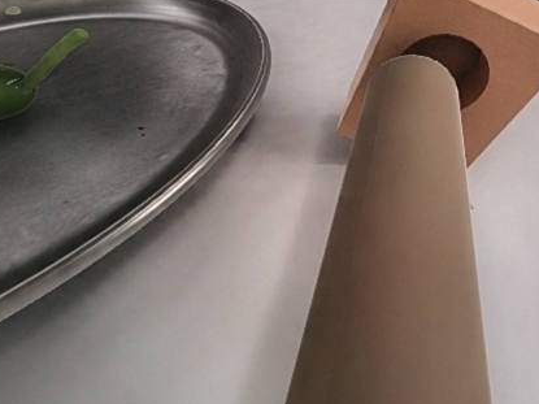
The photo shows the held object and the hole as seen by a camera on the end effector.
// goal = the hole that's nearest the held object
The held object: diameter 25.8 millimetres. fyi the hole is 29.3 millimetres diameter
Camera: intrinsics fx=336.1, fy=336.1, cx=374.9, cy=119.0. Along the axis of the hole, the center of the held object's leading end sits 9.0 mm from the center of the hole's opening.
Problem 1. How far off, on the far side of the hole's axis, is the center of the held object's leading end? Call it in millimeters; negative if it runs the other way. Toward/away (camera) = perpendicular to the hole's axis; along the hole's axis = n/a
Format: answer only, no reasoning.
-1.4

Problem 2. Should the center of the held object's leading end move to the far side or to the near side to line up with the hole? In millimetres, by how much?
far side, 1.4 mm

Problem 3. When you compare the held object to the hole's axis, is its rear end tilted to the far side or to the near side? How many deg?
near side, 0.8°

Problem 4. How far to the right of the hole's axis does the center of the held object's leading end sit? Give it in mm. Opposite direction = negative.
-8.6

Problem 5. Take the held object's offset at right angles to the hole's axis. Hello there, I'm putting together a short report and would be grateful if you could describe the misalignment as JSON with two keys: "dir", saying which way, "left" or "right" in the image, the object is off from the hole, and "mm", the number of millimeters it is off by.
{"dir": "left", "mm": 8.6}

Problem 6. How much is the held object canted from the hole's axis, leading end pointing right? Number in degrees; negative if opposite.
0.5

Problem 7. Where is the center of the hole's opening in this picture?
(440, 77)

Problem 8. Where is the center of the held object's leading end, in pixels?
(411, 90)

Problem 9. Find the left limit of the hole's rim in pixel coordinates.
(393, 78)

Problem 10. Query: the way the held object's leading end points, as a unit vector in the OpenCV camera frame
[0.13, -0.63, 0.77]

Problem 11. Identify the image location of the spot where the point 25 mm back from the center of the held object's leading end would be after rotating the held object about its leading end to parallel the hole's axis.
(408, 151)

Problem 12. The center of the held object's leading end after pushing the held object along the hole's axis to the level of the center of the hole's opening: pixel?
(412, 74)

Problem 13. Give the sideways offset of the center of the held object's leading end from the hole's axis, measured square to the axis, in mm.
8.7 mm
